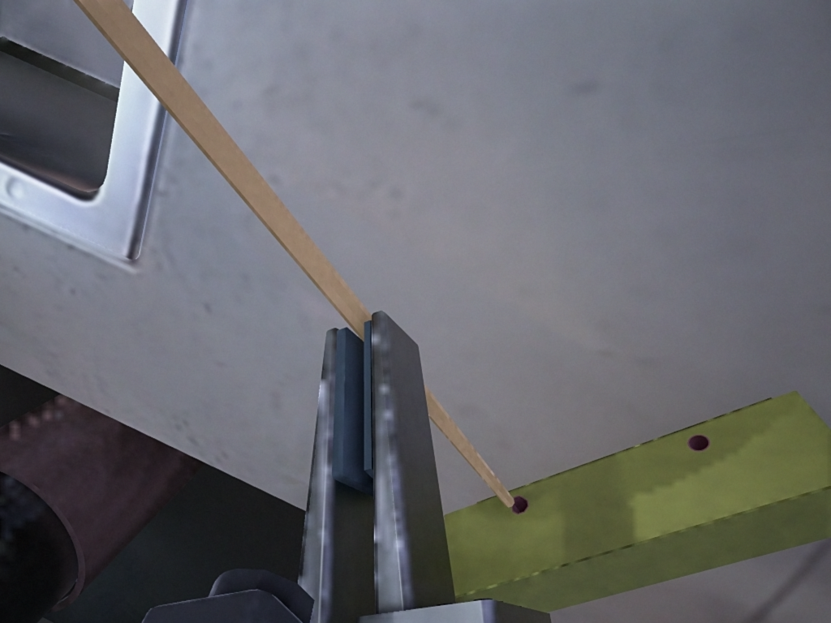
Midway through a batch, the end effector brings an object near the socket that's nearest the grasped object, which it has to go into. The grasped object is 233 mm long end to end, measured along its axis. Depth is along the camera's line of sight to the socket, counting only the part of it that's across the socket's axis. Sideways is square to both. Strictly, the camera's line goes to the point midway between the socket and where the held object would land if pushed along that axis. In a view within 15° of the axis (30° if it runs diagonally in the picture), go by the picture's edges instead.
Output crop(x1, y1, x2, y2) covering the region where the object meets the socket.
crop(460, 450, 560, 550)
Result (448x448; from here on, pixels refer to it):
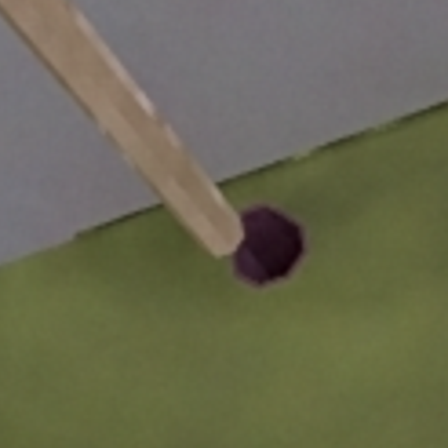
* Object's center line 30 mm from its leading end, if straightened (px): (70, 43)
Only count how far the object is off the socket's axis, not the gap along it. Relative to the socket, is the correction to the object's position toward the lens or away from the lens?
Away from the lens
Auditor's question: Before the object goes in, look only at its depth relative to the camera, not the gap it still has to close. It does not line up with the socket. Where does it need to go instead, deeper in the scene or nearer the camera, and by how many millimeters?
Deeper in the scene, 1 mm
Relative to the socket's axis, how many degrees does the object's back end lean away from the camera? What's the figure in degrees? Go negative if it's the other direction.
-9
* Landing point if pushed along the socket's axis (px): (251, 266)
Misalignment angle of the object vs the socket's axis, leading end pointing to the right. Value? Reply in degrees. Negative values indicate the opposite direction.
0
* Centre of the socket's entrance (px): (267, 242)
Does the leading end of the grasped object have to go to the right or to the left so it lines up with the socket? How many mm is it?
Right, 3 mm
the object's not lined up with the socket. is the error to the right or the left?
to the left
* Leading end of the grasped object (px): (221, 229)
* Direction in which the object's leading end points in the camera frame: [0.47, 0.67, 0.58]
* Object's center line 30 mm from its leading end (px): (95, 75)
